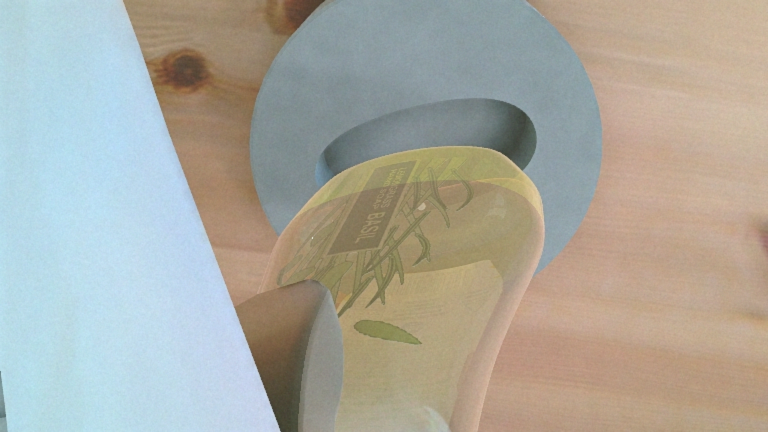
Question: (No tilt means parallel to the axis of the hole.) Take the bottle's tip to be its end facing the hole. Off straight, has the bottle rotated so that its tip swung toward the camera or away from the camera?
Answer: Toward the camera
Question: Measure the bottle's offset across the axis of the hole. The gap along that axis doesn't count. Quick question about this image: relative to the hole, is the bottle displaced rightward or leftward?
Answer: It's displaced leftward.
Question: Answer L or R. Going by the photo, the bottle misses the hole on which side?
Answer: L
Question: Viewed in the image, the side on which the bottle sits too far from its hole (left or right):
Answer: Left
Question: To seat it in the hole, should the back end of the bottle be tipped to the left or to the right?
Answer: right
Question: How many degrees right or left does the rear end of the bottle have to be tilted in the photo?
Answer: 10° right.
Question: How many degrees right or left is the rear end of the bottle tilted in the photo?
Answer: 10° left.
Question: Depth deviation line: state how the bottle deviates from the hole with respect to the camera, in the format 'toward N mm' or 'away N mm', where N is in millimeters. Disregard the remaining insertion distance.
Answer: away 4.4 mm
